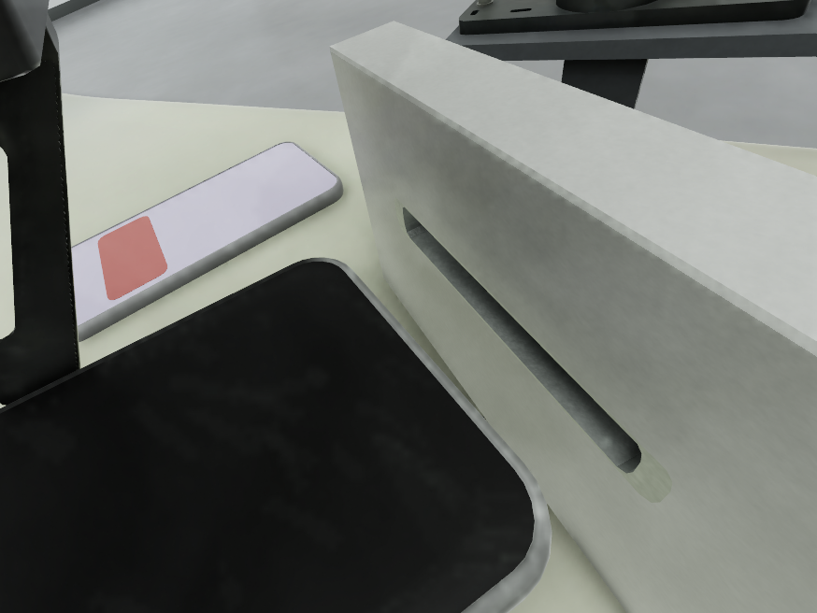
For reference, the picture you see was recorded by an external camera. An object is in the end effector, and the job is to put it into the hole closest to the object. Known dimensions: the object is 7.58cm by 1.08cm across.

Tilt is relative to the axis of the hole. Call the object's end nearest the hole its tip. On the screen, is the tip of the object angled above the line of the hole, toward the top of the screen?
Yes
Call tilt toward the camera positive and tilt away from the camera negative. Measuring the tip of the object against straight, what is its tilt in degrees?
-6°
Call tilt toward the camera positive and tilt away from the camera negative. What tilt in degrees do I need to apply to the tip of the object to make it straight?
+6°
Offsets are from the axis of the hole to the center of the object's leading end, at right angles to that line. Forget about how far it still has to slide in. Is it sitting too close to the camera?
Yes
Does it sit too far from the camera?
No.
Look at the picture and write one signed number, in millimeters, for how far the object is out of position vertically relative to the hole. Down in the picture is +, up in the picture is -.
+2.7 mm
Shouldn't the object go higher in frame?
Yes
